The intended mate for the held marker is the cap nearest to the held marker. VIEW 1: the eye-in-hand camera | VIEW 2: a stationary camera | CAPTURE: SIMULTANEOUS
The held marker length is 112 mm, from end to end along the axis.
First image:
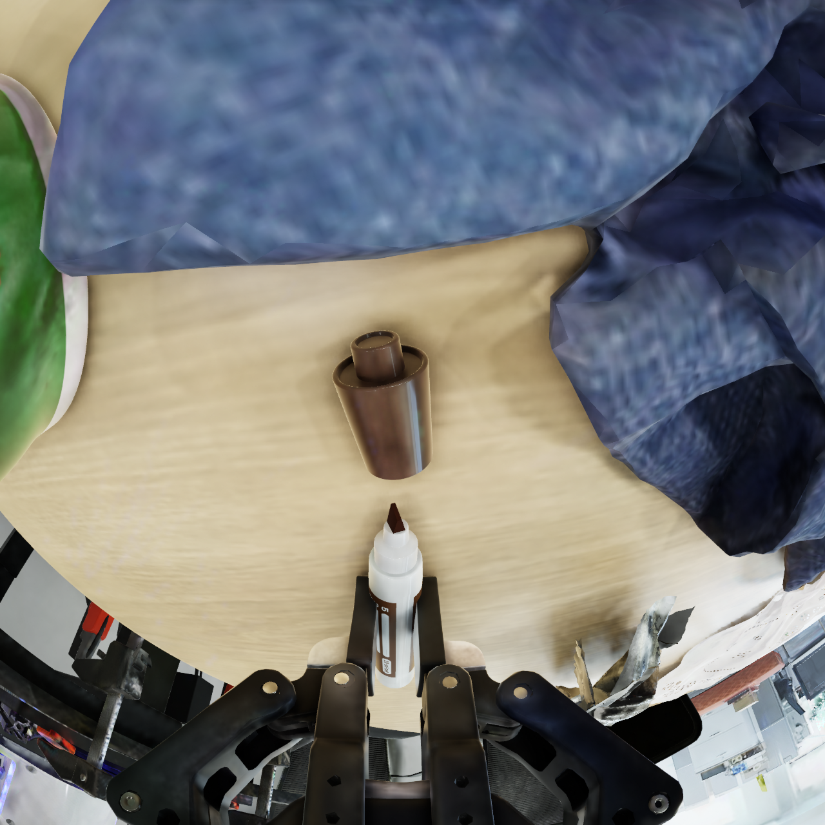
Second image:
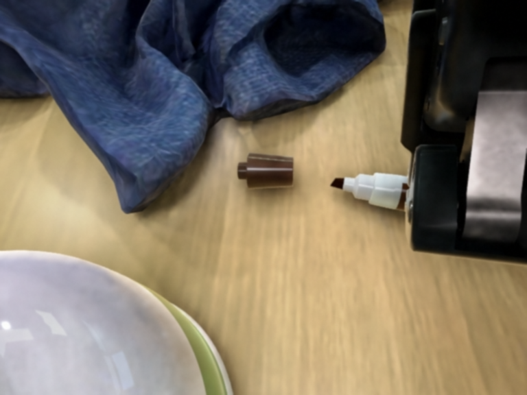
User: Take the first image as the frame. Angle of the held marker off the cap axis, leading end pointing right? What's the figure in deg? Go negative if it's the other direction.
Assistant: 10
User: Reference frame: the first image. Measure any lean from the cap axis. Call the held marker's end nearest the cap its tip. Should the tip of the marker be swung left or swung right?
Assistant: It should be swung left.
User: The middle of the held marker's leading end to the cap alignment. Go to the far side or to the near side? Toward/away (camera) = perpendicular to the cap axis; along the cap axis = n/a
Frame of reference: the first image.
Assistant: Near side
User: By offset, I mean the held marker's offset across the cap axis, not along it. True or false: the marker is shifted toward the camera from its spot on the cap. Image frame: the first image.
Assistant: False
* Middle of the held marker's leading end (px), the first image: (395, 507)
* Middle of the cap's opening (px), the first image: (398, 456)
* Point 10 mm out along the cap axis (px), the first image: (405, 488)
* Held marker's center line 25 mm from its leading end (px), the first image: (395, 564)
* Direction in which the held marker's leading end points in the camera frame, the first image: [0.04, -0.85, -0.53]
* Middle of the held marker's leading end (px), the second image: (330, 182)
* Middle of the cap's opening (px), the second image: (293, 171)
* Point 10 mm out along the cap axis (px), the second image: (312, 172)
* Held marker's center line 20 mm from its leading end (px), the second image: (370, 188)
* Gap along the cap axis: 19.5 mm
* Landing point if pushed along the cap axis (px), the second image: (292, 181)
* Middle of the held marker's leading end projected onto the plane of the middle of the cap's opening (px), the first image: (381, 450)
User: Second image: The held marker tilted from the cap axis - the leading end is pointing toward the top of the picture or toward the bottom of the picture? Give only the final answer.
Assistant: Up
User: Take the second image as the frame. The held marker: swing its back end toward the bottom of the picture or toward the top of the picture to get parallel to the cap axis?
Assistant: Up
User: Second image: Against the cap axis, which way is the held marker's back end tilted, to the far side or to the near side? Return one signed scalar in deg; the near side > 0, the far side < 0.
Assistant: 7
